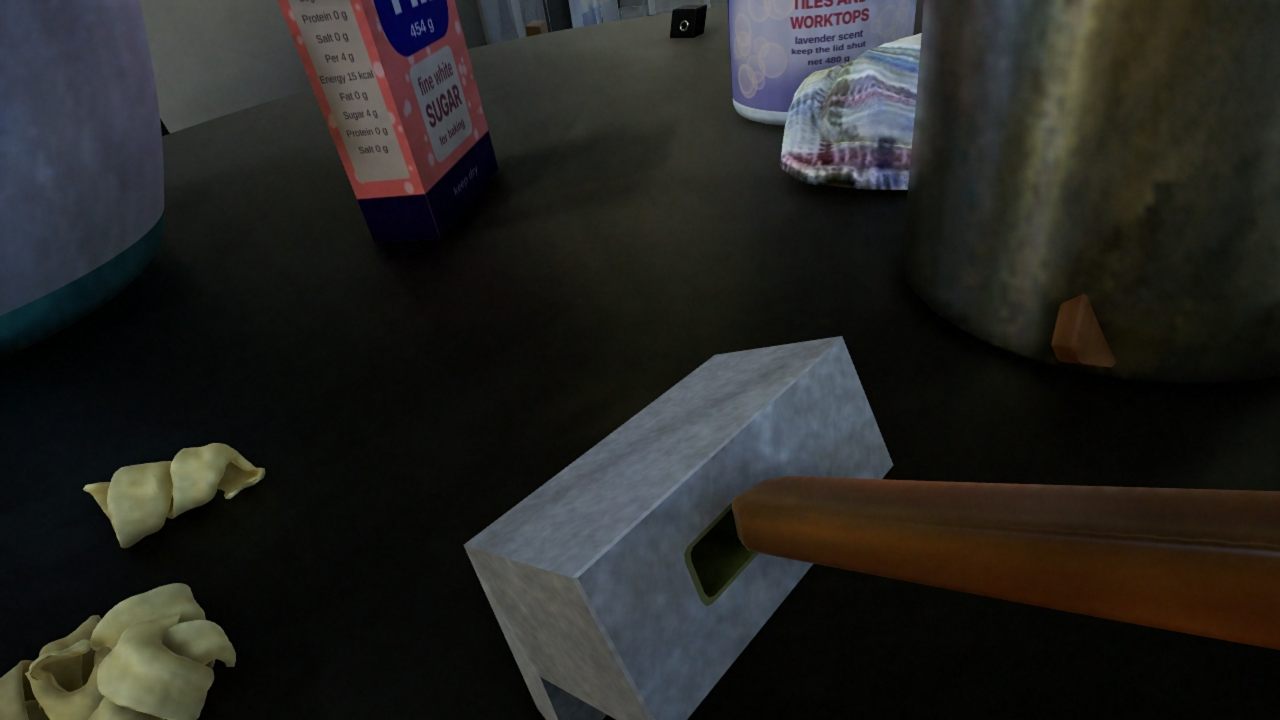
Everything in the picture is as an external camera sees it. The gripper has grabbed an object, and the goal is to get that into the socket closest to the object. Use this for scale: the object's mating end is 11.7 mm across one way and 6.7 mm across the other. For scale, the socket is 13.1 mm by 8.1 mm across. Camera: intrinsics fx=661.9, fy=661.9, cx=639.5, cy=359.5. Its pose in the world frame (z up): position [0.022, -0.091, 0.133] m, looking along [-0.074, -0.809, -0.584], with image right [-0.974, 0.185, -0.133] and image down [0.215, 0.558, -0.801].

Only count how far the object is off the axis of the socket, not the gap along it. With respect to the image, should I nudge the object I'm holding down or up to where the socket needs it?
down

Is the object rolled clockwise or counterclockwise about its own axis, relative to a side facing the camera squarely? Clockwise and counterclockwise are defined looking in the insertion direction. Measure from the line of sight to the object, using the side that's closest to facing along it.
counterclockwise

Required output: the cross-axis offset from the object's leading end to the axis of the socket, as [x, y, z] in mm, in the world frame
[0.1, 3.4, -5.1]

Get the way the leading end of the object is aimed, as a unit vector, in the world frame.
[0.57, -0.70, -0.44]

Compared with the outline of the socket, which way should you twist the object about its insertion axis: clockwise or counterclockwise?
Twist it counterclockwise.

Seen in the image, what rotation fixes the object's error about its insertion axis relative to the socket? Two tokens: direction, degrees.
anticlockwise 12

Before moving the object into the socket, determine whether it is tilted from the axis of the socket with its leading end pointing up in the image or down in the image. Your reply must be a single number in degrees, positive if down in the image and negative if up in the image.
-1

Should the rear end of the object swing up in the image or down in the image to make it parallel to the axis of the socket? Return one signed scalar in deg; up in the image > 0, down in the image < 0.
1

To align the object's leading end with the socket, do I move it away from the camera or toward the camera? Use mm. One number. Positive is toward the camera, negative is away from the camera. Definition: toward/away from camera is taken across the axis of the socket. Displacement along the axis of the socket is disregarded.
-2.5

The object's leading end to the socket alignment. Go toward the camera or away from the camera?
away

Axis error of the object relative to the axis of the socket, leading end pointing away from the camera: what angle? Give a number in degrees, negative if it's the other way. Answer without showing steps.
-1
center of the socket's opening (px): [725, 548]
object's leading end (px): [749, 509]
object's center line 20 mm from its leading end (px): [885, 526]
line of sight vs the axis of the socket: 46°
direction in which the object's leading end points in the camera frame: [-0.62, 0.08, 0.78]
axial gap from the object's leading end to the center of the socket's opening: 6.1 mm
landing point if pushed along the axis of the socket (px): [717, 506]
